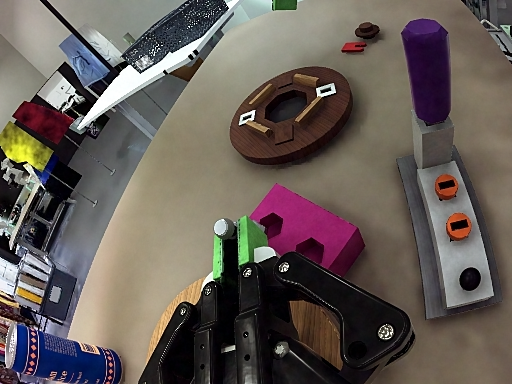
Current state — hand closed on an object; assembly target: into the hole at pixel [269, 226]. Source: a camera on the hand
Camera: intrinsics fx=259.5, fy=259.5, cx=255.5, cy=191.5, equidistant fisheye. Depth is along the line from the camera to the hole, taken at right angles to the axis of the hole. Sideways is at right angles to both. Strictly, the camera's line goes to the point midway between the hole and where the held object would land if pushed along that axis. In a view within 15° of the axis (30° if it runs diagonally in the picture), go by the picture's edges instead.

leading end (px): (254, 236)
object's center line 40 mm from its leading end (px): (220, 227)
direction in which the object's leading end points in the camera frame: [0.46, 0.27, 0.85]
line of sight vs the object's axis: 29 degrees
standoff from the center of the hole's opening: 16.4 mm
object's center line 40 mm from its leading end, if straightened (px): (219, 209)
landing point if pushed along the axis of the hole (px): (265, 245)

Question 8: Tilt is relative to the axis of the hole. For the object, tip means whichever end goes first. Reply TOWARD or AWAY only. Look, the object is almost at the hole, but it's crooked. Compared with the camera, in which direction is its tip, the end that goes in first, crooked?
AWAY

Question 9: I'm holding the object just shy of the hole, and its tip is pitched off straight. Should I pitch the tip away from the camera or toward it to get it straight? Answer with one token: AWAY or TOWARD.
TOWARD

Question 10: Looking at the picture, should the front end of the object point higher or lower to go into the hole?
lower

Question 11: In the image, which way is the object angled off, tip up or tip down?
Tip up

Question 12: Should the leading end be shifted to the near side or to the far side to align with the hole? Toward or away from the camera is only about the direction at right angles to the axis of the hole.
far side

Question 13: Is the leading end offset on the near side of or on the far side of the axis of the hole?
near side
